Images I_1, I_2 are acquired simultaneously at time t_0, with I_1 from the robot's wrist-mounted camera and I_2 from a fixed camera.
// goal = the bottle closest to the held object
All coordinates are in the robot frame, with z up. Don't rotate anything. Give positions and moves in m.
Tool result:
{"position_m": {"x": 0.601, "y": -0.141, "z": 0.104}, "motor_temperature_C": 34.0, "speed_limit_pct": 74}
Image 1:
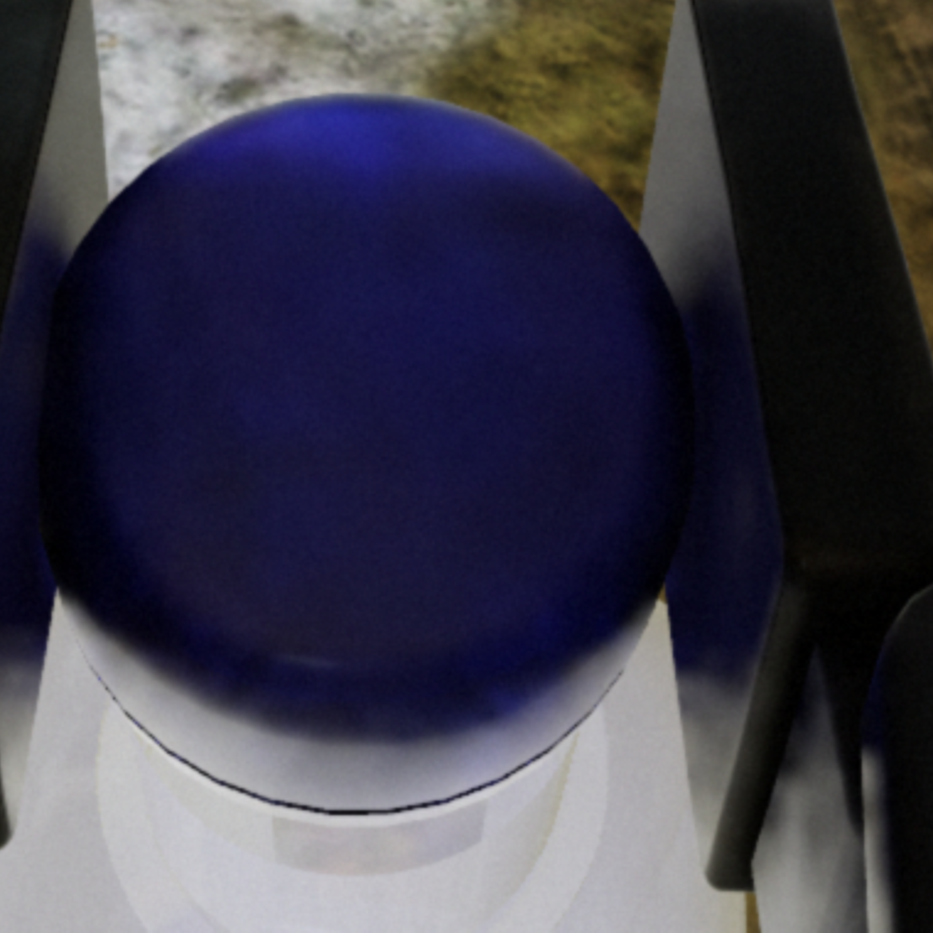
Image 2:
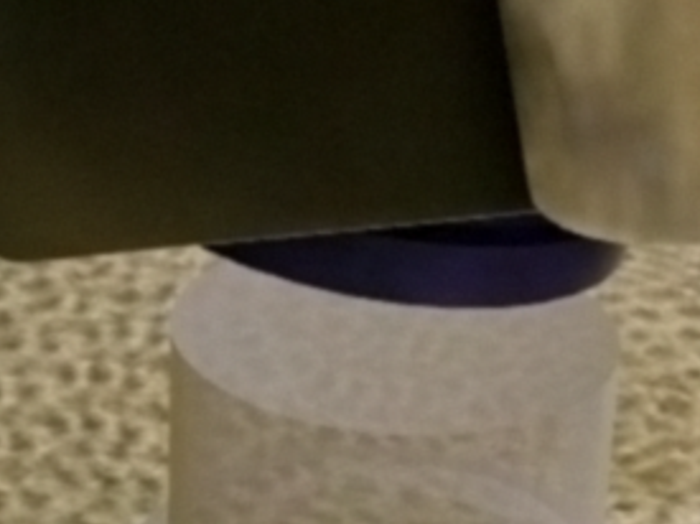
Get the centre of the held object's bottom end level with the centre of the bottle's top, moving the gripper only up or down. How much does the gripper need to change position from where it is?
{"x": 0.000, "y": 0.000, "z": -0.009}
